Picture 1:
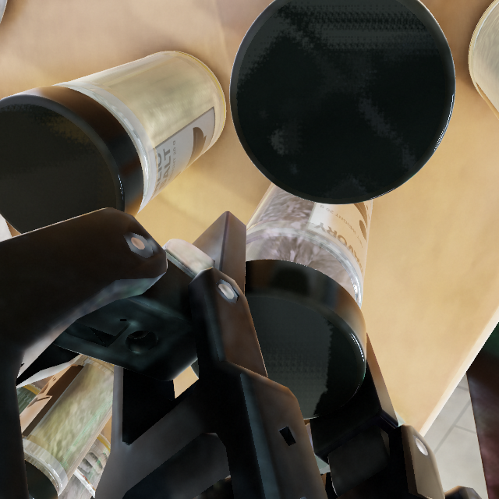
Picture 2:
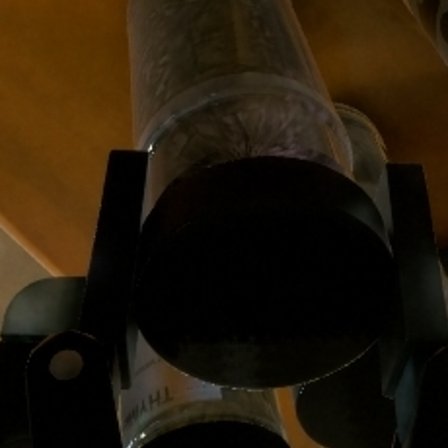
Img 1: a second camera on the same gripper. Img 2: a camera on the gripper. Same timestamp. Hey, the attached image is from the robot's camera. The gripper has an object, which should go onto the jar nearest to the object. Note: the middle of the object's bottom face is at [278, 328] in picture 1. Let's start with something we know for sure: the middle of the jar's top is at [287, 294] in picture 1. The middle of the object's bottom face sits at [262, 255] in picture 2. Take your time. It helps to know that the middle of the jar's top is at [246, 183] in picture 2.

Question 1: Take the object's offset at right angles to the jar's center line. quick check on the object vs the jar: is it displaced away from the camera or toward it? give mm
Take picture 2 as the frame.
away from the camera, 2.4 mm
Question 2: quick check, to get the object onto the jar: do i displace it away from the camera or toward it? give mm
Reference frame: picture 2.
toward the camera, 2.4 mm
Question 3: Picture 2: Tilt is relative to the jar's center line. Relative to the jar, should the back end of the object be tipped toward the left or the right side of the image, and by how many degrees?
Toward the right side, 4.7 degrees
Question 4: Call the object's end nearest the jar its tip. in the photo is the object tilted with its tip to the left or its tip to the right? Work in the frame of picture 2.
right
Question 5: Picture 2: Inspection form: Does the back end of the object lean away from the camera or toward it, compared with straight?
The back end leans 1.5° toward the camera.
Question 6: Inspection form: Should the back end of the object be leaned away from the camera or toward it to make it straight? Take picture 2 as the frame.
The back end should be leaned 1.5° away from the camera.
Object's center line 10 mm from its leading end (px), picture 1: [272, 356]
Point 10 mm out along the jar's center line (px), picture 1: [280, 315]
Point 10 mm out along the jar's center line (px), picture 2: [254, 216]
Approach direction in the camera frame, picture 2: [-0.17, -0.56, 0.81]
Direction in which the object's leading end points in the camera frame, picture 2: [-0.08, -0.55, 0.83]
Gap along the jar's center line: 18.0 mm
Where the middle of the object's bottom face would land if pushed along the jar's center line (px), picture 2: [248, 192]
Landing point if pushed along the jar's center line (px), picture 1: [291, 290]
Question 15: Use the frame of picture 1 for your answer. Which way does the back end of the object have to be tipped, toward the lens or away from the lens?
Toward the lens
